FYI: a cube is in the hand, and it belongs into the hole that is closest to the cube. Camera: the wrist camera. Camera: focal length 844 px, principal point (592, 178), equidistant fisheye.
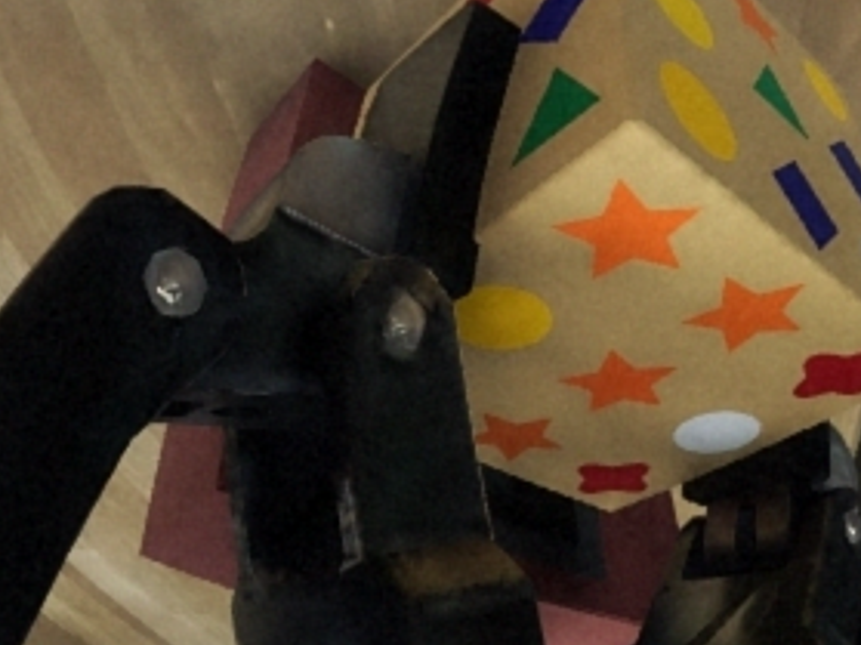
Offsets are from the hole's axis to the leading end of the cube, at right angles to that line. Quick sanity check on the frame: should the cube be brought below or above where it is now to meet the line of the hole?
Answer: Below

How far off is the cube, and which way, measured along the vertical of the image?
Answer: 5.6 mm toward the top

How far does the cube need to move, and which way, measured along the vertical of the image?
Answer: 5.6 mm toward the bottom

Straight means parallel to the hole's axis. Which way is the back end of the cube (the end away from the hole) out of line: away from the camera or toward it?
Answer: Toward it

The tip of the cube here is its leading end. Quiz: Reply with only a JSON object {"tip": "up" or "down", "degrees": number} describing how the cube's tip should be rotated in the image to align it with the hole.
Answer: {"tip": "down", "degrees": 4}

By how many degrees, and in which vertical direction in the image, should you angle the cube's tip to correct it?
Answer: 4° down

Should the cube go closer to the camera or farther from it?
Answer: Farther
